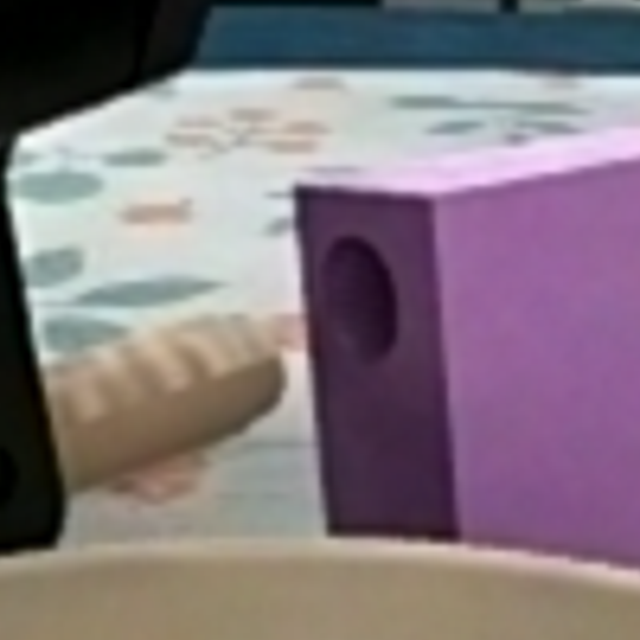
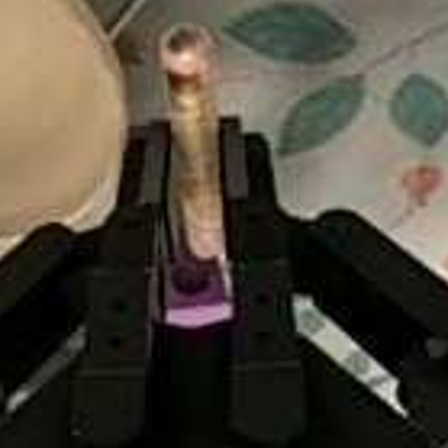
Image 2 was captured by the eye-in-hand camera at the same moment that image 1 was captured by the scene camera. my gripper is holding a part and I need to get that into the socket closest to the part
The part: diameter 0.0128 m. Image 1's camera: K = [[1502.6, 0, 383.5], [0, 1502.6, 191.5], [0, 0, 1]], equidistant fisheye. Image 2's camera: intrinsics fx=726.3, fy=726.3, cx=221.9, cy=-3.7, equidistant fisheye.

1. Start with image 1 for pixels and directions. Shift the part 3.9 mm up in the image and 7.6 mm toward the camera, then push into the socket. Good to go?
No. Swing the part's tail end 4.6° up in the image and 8.7° away from the camera, pivoting on its leading end. Then make that move, and guide it straight in.
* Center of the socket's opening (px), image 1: (358, 300)
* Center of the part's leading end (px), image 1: (256, 362)
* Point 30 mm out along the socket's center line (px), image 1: (91, 358)
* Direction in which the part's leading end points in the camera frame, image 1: [0.70, -0.19, 0.69]
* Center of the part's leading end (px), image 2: (208, 246)
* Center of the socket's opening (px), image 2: (190, 278)
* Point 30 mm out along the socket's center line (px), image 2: (198, 222)
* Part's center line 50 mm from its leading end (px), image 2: (196, 138)
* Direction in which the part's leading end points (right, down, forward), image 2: [0.05, 0.83, 0.56]
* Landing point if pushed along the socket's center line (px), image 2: (206, 262)
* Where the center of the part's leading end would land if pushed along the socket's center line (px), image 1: (328, 345)

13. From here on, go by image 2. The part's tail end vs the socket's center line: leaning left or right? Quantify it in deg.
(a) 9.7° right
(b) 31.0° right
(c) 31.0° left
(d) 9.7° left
d

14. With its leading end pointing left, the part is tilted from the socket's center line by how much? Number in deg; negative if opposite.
-9.7
